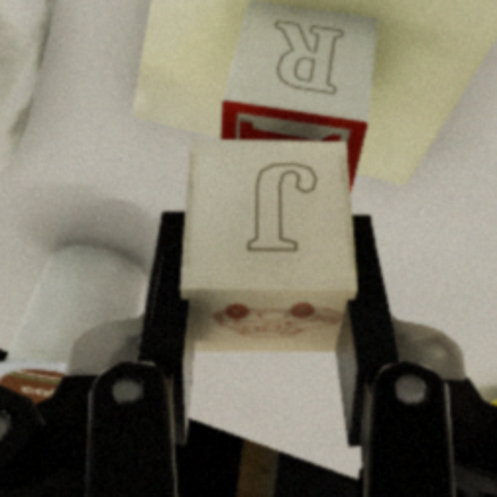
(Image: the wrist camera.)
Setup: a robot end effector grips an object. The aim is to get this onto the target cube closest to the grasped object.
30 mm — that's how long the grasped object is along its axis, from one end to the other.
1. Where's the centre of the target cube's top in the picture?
(288, 156)
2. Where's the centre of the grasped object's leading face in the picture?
(266, 178)
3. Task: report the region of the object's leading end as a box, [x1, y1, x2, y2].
[190, 137, 346, 214]
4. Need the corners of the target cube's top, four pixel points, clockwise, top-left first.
(221, 98), (369, 121), (348, 207), (217, 186)
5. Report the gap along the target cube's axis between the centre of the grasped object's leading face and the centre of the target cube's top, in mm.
6 mm
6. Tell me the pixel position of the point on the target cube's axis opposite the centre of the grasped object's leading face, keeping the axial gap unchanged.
(284, 180)
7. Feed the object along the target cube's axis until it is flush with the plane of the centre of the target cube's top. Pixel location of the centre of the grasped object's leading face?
(271, 154)
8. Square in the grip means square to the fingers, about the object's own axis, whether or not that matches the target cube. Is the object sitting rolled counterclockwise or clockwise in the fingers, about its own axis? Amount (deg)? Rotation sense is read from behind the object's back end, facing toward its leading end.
0 deg
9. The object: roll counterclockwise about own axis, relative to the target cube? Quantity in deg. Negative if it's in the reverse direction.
2
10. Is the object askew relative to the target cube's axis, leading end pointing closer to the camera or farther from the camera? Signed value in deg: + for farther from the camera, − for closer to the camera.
-4
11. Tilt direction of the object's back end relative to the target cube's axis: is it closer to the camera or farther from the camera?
farther
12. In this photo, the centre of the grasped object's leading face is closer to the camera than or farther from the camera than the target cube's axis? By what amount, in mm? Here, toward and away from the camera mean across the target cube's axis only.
farther, 1 mm
